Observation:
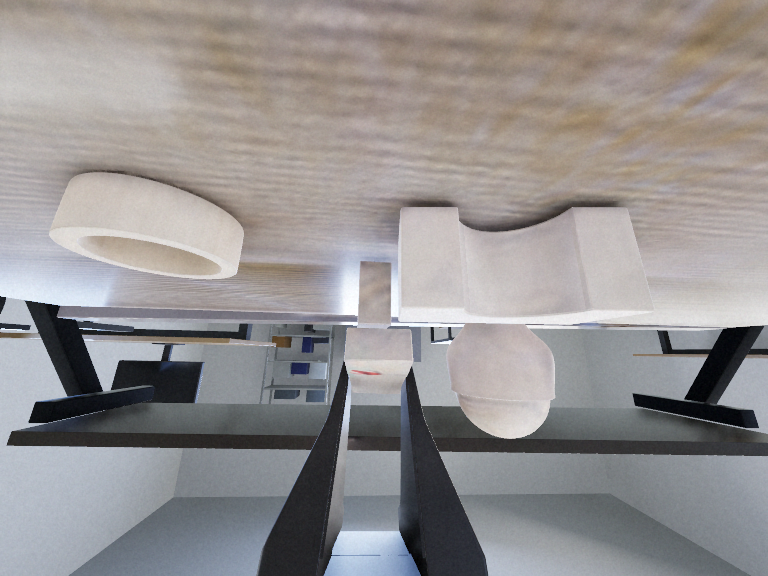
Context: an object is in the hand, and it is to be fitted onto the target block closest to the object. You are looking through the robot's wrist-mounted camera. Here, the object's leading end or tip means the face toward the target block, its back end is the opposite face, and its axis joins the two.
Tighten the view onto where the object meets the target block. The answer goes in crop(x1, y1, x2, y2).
crop(330, 300, 450, 420)
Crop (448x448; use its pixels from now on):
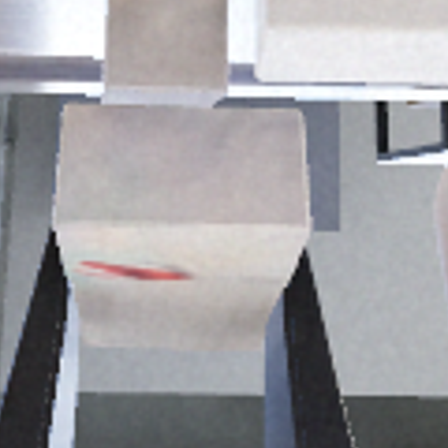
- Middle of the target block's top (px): [152, 113]
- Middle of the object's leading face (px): [176, 193]
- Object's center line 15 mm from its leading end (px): [171, 300]
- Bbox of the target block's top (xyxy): [99, 89, 232, 128]
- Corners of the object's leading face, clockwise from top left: [58, 97], [304, 107], [257, 259], [88, 253]
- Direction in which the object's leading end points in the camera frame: [0.02, -0.82, 0.57]
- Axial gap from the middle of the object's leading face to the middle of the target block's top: 11.4 mm
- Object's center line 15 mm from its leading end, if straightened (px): [173, 303]
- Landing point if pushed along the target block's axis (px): [178, 114]

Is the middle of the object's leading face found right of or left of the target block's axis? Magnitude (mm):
Right, 3.8 mm

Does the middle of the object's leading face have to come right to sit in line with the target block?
No

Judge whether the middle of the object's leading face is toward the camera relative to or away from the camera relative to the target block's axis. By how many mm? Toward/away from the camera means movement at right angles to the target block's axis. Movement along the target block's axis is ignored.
Hard to tell from this view: probably between 20.0 mm toward and 6.0 mm away. I'd look again from closer, or from another side.

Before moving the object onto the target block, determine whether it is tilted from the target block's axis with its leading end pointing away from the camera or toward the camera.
Away

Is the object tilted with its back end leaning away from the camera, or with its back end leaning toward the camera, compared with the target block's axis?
Toward

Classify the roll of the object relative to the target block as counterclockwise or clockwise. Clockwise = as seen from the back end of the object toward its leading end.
Counterclockwise

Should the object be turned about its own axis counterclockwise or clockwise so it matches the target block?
Clockwise
